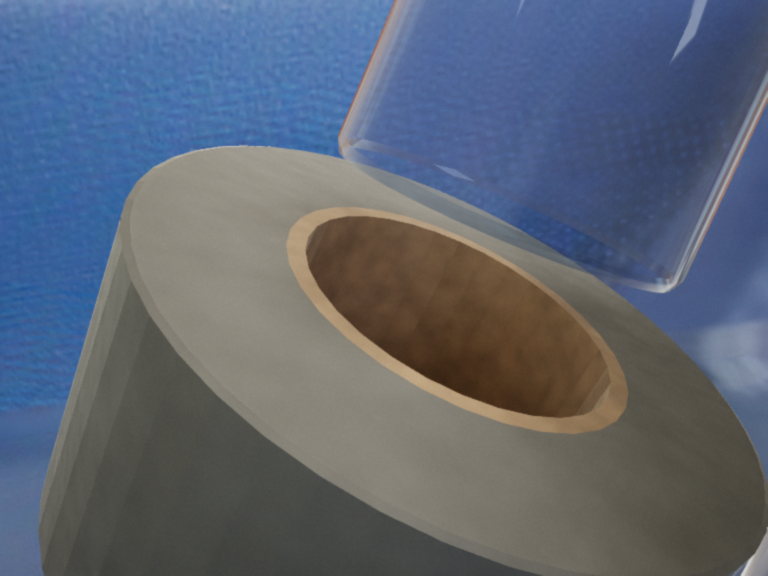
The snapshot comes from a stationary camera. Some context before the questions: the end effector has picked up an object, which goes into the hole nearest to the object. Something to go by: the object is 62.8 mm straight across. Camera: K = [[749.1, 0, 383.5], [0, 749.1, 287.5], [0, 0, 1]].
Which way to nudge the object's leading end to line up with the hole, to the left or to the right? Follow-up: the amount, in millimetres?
Right, 1.1 mm

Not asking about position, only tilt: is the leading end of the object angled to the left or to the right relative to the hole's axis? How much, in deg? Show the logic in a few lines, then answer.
Leading end at (502, 214)
30 mm back along its center line: (577, 46)
If it were straight, that would be at (591, 51)
The difference has a component of 15.2 px to the left
At about 6.24 px/mm, that's 15.2 / 6.24 = 2.4 mm
Its back end leans asin(2.4 / 30) = 5° that way, so its leading end points to the right
Final answer: Right, 5 deg

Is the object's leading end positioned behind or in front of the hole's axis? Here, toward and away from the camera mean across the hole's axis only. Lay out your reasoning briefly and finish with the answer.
Leading end at (502, 214), hole at (461, 303)
Gap along the axis ≈ 21.3 mm
Pushed straight in, it lands at (449, 311)
Its miss has a component of 13.0 px toward the viewer
Scale that way ≈ 2.13 px/mm
Offset = 13.0 / 2.13 = 6.1 mm
Final answer: In front

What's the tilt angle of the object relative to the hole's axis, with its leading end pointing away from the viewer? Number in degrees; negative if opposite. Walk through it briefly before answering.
If it were straight, the object would be seen about 74° from end-on
It's seen about 84° from end-on
Its back end leans 84 - 74 = 10° away from the viewer, so its leading end points toward the viewer
Final answer: -10

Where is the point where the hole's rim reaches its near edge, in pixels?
(422, 375)

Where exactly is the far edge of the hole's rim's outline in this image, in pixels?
(487, 254)

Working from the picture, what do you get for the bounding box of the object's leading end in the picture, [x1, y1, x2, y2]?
[335, 145, 674, 294]

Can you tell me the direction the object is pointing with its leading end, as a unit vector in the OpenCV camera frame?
[-0.37, 0.89, 0.26]

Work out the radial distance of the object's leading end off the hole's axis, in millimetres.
6.2 mm
